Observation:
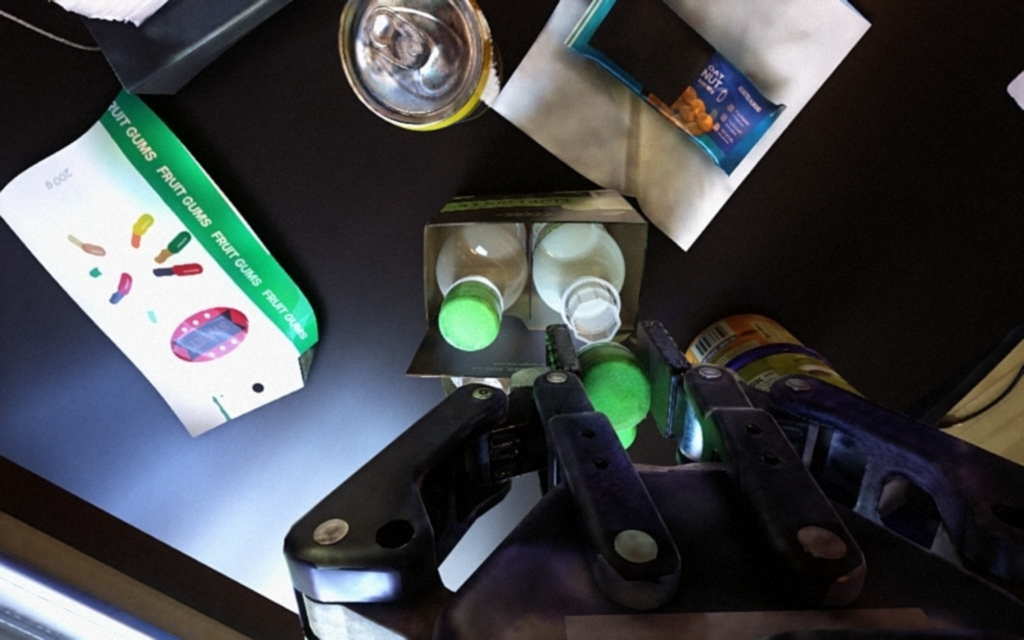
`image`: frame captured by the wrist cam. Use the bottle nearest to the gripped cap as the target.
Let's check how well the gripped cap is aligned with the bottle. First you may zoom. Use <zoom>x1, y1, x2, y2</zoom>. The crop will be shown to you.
<zoom>500, 240, 700, 440</zoom>
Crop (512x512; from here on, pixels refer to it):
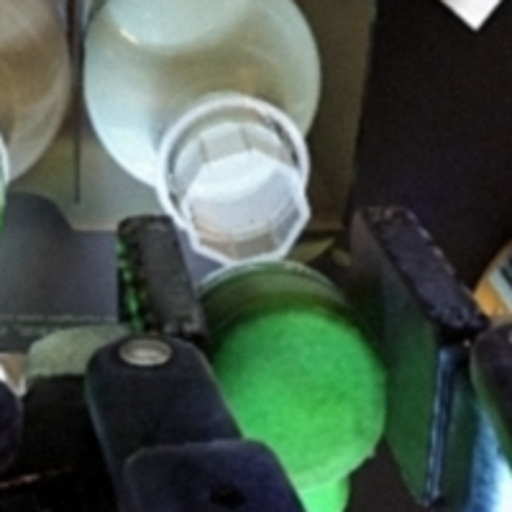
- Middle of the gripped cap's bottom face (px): x=262, y=355
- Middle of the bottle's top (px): x=244, y=210
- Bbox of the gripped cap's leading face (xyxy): [163, 258, 361, 449]
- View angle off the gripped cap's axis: 19.3 degrees
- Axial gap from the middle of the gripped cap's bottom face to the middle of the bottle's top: 0.0430 m
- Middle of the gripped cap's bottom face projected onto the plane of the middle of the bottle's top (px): x=224, y=224
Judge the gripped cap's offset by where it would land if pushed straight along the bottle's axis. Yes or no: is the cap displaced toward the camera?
No
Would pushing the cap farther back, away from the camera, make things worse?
Yes
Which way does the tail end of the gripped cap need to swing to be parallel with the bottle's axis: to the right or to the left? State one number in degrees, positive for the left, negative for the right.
5.2
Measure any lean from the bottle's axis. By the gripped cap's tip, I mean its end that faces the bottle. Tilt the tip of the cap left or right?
Right
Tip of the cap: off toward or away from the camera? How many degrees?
Away, 11.3°
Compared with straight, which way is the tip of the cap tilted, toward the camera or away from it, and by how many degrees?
Away from the camera, 11.3°
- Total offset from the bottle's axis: 0.0039 m
